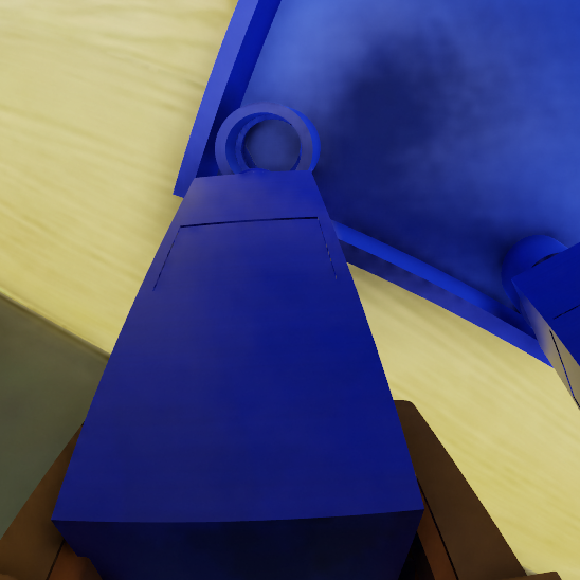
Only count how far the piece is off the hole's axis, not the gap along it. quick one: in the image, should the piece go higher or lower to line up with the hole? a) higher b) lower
a
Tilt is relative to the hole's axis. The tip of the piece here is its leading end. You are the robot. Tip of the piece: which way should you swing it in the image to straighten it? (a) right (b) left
a
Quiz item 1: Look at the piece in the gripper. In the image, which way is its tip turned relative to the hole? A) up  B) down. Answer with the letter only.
A
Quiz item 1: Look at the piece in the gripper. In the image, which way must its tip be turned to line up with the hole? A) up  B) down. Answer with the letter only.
B
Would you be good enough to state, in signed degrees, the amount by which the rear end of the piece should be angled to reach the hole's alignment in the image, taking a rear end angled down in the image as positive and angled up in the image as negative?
-8.6°
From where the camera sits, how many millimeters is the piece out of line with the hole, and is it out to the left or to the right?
0.9 mm, to the left
